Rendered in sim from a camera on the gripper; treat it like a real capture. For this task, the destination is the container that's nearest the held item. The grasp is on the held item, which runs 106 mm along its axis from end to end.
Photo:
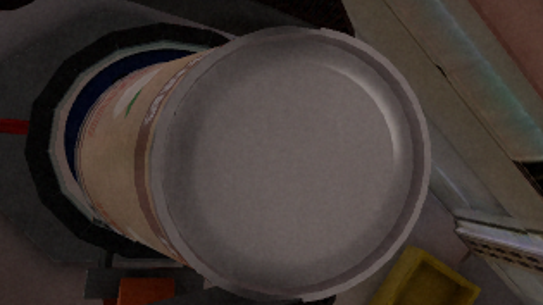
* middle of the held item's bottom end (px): [186, 154]
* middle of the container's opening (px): [171, 140]
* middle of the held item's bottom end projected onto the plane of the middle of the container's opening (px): [184, 153]

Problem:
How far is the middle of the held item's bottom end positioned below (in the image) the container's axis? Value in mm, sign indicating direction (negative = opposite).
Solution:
4

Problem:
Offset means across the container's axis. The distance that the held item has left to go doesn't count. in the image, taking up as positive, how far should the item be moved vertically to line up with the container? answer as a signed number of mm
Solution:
+4 mm

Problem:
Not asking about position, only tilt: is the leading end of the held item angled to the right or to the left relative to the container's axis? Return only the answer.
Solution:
left

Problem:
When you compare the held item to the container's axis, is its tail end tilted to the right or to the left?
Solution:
right
